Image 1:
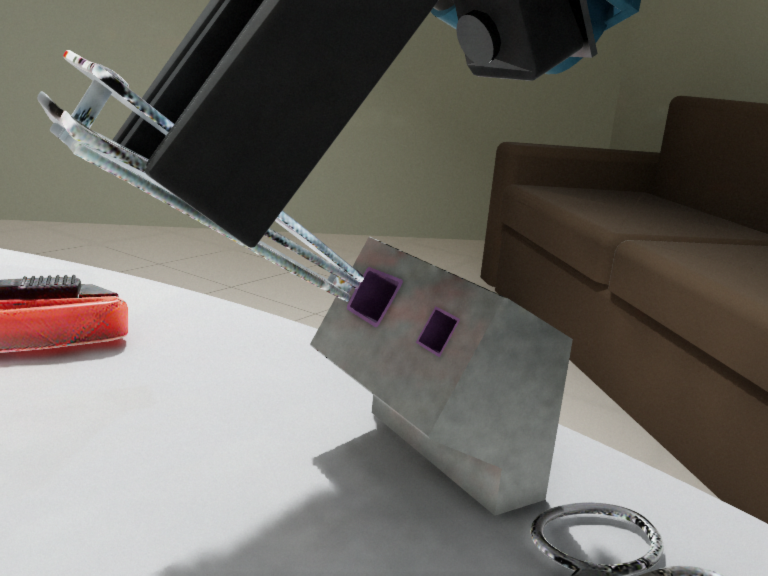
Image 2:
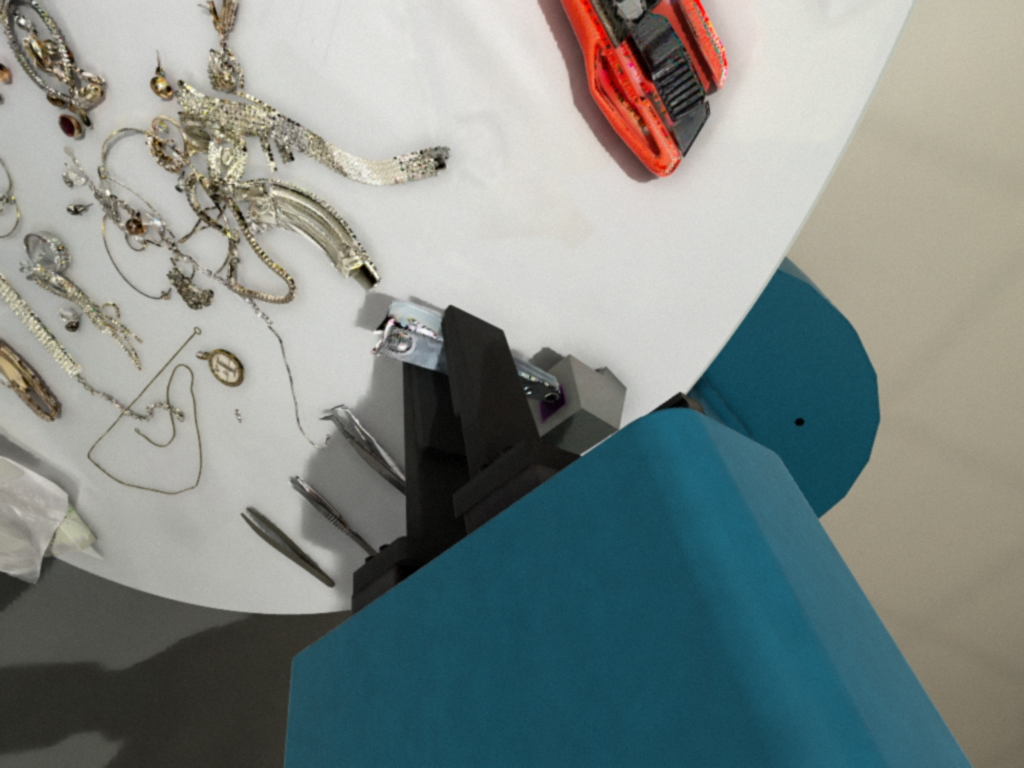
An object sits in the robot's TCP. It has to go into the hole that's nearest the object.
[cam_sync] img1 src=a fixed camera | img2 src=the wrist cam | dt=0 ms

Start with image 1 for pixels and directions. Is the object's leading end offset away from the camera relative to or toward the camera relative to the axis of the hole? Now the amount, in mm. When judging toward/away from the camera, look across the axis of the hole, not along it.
Away, 5 mm
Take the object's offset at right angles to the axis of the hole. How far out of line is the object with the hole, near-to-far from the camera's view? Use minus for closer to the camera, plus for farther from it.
+5 mm
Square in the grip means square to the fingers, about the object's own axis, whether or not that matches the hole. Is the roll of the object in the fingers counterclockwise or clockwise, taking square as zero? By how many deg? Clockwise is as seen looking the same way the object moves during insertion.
Clockwise, 5°
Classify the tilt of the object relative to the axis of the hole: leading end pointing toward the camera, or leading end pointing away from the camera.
Away
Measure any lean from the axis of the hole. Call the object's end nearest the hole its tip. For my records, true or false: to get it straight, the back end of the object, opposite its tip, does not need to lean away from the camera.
False
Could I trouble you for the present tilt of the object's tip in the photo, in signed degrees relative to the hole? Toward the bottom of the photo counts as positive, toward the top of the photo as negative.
+4°
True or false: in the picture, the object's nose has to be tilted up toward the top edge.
True
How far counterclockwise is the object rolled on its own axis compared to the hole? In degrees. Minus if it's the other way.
-4
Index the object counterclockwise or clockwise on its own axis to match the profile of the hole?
Counterclockwise
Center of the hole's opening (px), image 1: [373, 294]
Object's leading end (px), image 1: [353, 287]
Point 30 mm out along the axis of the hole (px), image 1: [270, 238]
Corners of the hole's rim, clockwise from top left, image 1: [370, 267], [399, 282], [376, 323], [348, 306]
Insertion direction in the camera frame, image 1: [0.71, 0.39, 0.59]
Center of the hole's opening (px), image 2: [552, 403]
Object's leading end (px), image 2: [556, 393]
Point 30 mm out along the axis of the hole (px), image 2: [497, 372]
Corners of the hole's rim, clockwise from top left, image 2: [539, 402], [561, 385], [565, 404], [542, 421]
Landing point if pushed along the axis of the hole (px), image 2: [560, 395]
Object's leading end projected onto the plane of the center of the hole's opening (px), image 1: [361, 291]
